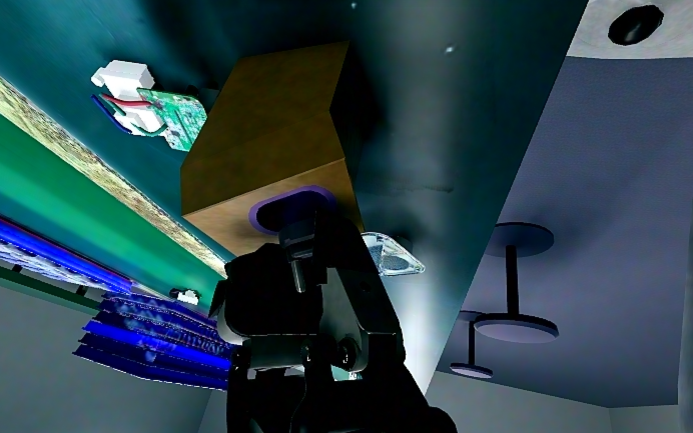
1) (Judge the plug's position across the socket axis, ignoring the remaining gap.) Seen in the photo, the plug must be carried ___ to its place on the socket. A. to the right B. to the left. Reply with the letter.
B
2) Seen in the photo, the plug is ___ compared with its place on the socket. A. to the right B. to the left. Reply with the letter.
A
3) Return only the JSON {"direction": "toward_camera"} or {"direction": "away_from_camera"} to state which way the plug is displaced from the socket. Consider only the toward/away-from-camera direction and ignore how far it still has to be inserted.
{"direction": "away_from_camera"}
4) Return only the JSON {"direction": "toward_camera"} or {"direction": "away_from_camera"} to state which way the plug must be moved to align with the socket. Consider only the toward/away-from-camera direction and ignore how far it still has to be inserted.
{"direction": "toward_camera"}
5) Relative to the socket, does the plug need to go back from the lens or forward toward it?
Forward toward the lens, 7.7 mm.
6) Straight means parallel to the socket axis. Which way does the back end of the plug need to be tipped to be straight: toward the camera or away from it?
The back end needs to be tipped toward the camera.
